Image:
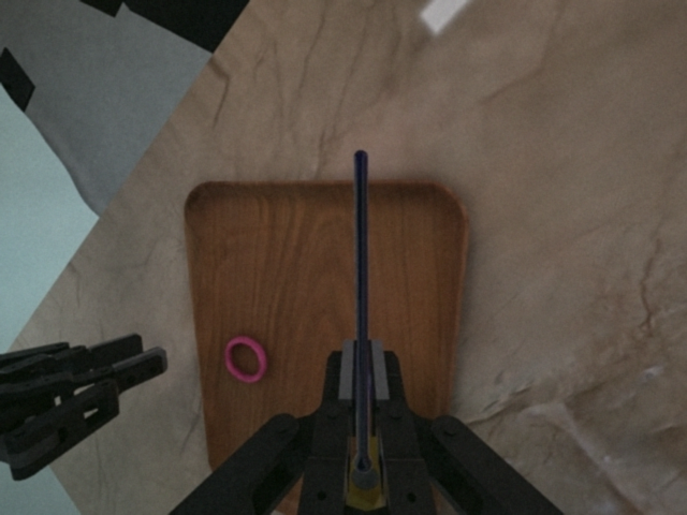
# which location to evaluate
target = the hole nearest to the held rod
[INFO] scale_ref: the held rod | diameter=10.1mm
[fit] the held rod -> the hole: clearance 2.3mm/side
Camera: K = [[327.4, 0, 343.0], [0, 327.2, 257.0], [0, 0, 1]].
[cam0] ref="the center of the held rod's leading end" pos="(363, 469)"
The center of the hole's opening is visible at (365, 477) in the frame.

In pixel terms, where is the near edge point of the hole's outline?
(364, 488)

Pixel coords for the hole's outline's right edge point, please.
(378, 478)

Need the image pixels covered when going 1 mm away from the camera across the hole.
1.5

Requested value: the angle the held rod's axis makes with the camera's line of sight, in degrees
45°

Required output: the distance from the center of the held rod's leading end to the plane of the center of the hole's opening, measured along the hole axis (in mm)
14.8 mm

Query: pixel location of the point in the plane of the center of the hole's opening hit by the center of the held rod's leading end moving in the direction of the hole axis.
(362, 491)

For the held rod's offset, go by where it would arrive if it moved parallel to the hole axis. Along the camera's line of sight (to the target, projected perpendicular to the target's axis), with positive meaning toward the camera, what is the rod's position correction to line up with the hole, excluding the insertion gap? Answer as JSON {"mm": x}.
{"mm": -9.2}

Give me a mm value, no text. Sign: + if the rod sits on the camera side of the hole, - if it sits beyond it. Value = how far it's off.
9.2

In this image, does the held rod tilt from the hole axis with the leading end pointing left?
No

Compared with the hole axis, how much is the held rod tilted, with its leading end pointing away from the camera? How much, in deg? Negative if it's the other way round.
0

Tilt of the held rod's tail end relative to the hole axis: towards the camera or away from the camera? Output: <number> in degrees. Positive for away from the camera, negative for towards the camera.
0
